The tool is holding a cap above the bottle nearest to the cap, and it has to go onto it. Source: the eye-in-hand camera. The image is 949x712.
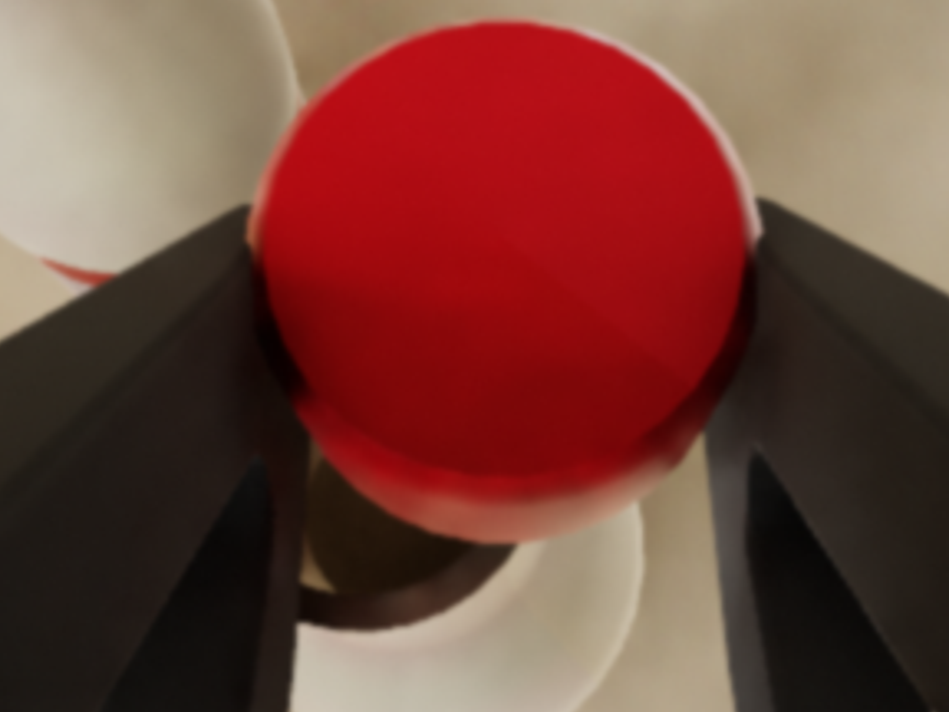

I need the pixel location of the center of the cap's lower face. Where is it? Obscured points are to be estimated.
[505, 320]
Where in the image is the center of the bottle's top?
[366, 442]
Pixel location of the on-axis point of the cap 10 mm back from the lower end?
[504, 266]
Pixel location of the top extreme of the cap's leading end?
[505, 116]
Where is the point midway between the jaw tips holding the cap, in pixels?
[504, 293]
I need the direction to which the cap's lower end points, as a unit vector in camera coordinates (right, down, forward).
[0.00, 0.29, 0.96]
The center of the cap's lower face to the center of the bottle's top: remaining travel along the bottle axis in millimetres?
Hard to tell when looking along the axis: roughly 0 to 8 mm. A look from the side would help.
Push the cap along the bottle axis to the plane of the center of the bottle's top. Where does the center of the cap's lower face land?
[506, 335]
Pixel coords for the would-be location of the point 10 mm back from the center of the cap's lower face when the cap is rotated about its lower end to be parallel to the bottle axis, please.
[500, 265]
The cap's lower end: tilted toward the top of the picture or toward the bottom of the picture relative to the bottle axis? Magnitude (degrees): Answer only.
0.4° up
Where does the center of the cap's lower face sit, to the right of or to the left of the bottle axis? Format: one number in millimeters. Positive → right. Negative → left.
8.1
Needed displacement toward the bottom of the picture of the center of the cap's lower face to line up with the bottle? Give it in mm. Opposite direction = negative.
6.4
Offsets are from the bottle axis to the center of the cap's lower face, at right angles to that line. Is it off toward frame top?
Yes
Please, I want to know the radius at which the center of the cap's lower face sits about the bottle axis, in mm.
10.3
